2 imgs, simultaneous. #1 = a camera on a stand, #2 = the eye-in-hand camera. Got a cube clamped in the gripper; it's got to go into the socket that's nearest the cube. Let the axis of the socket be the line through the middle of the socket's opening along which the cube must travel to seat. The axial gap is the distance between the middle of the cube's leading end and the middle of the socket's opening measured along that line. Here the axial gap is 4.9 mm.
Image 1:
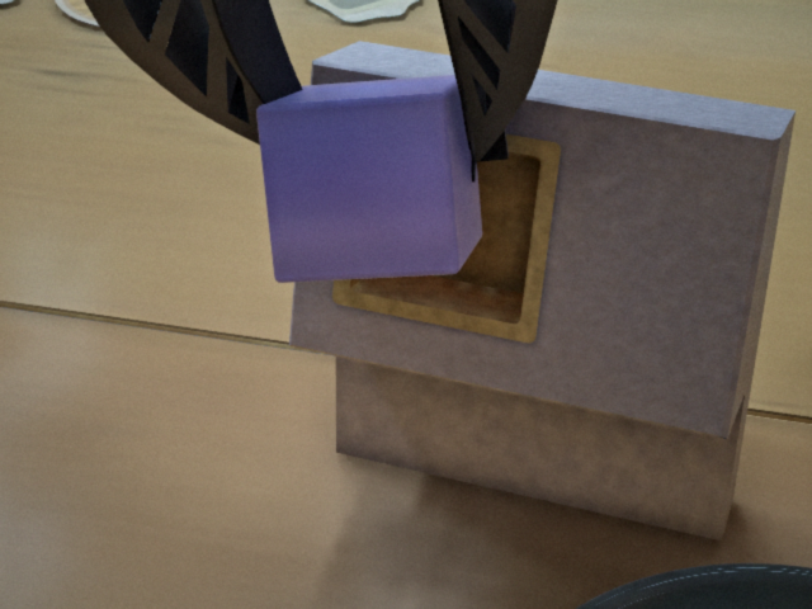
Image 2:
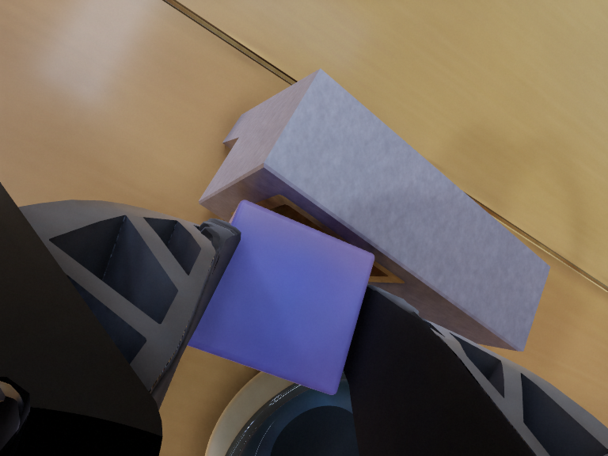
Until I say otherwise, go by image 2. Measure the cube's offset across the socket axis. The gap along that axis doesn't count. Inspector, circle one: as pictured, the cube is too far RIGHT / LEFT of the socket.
Left

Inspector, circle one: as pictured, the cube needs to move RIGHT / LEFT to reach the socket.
Right

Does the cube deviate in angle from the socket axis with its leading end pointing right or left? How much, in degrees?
Left, 9 deg

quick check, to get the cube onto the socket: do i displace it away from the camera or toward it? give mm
away from the camera, 13.5 mm

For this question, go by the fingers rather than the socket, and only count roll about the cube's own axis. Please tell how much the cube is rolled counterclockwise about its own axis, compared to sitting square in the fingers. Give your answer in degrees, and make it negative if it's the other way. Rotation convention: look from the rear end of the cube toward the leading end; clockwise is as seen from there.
-1

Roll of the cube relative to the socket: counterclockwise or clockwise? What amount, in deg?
Counterclockwise, 12 deg

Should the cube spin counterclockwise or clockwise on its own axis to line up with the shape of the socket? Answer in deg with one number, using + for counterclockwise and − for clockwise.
-12
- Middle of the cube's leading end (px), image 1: x=391, y=161
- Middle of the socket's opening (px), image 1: x=442, y=226
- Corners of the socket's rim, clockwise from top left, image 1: x=364, y=126, x=541, y=157, x=519, y=325, x=349, y=290
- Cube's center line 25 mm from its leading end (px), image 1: x=361, y=186
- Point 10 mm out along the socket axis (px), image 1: x=425, y=240
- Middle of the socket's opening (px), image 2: x=310, y=245
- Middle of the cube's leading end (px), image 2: x=292, y=240
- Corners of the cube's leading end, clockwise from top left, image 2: x=242, y=196, x=377, y=254, x=329, y=273, x=223, y=230
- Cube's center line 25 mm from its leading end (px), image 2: x=254, y=349
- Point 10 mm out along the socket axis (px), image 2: x=292, y=279
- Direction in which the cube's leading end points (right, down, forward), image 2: [0.31, -0.89, 0.32]
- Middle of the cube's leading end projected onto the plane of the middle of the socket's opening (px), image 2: x=302, y=222
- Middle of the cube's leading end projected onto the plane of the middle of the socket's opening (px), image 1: x=400, y=156
